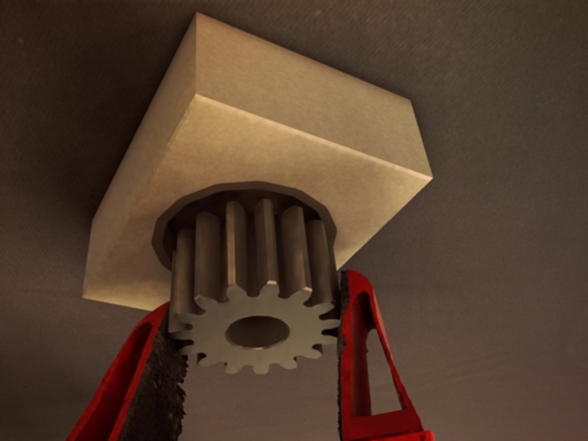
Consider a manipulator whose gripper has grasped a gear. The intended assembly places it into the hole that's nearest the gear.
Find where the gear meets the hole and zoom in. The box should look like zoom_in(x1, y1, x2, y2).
zoom_in(110, 50, 410, 350)
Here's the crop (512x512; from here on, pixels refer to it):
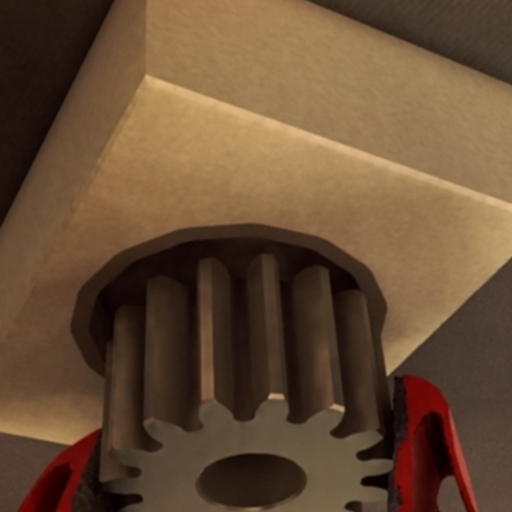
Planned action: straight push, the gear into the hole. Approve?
Not yet. Tilt the gear's rear end 3 deg to the far side, pivoting on its leading end. Move the gear 2 mm left. Then guide it straight in.
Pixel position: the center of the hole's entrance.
[230, 327]
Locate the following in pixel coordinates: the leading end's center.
[244, 343]
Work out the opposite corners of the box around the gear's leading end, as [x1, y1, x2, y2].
[108, 251, 379, 419]
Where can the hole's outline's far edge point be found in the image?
[235, 402]
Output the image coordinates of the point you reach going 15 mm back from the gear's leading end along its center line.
[248, 423]
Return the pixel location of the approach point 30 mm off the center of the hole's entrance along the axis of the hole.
[239, 497]
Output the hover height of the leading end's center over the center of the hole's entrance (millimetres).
3 mm
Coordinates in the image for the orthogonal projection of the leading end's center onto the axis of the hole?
[231, 344]
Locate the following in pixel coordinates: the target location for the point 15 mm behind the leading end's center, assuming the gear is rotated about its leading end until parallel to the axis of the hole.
[249, 425]
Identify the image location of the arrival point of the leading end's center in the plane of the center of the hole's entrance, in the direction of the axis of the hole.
[243, 326]
